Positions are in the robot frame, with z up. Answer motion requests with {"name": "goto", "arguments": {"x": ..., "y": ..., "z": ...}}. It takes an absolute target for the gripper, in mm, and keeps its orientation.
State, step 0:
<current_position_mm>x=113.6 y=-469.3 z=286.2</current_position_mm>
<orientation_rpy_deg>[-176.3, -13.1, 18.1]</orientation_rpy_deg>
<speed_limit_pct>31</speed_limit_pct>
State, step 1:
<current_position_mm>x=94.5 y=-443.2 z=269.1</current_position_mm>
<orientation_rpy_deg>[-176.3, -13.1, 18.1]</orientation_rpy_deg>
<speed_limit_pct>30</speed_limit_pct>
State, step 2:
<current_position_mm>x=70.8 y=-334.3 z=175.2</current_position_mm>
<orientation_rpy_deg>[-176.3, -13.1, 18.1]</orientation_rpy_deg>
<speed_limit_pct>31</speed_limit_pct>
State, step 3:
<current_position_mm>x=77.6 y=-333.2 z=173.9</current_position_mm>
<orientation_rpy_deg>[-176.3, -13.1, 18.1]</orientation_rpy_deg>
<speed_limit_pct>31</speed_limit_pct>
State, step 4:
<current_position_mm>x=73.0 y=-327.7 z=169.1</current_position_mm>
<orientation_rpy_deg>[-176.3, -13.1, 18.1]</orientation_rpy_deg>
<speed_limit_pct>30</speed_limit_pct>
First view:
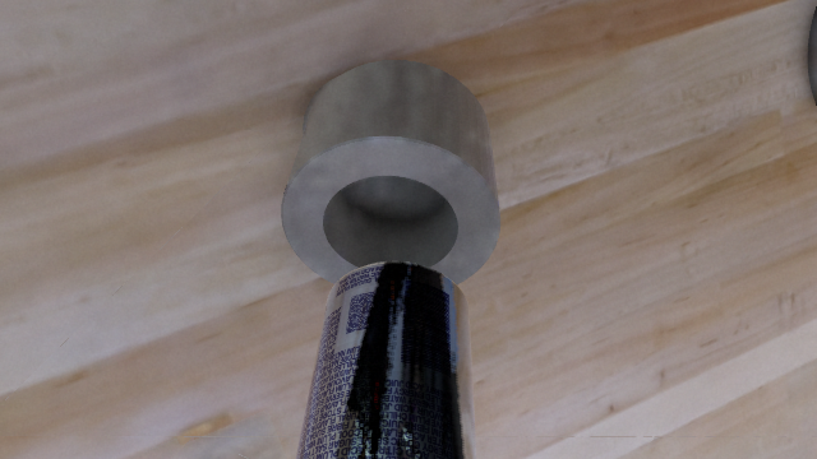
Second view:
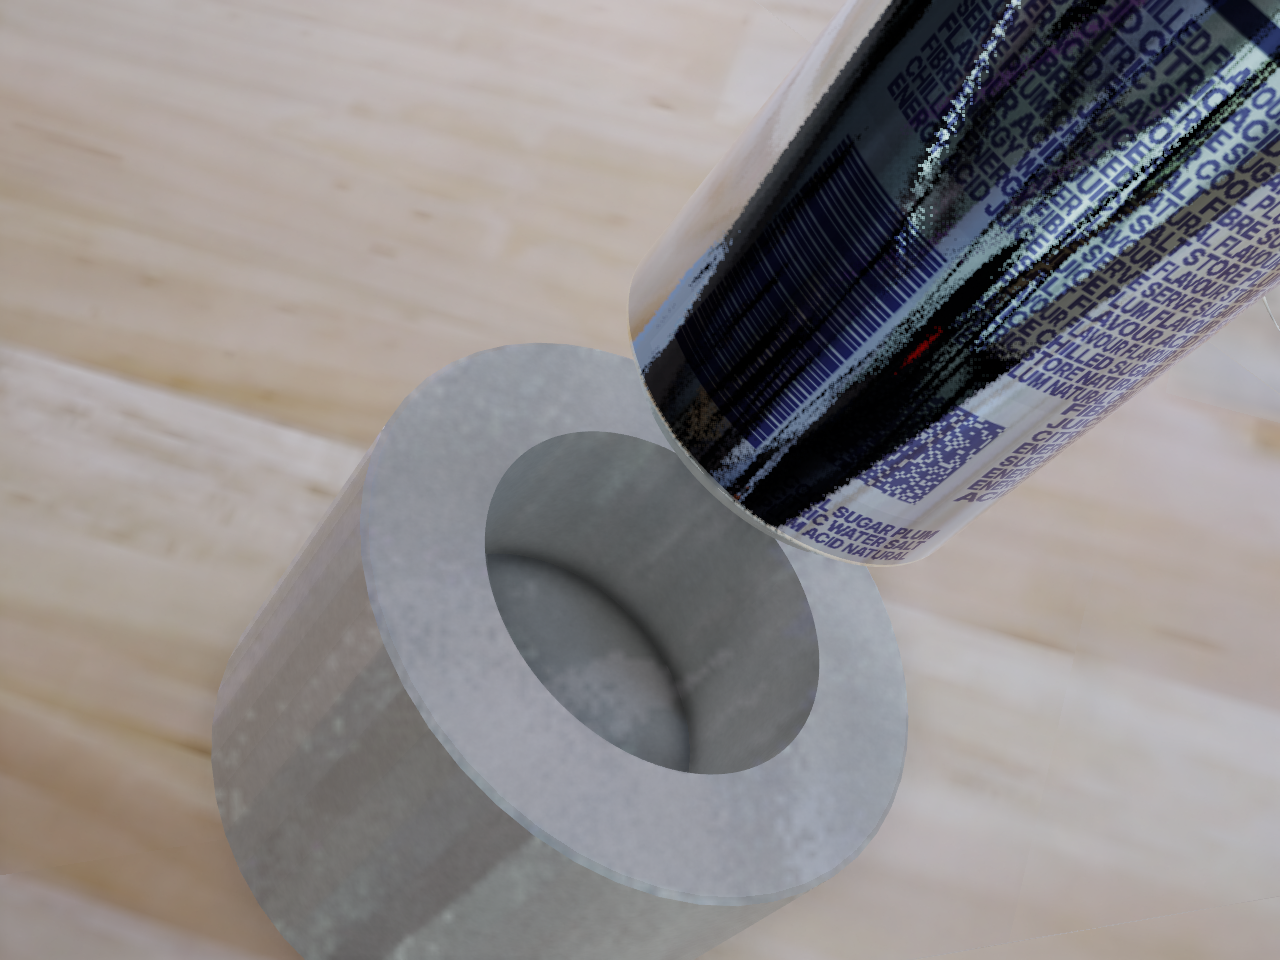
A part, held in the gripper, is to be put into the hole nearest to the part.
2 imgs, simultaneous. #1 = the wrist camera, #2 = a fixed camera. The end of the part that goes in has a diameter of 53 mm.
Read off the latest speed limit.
30%

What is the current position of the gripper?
x=73.0 y=-327.7 z=169.1
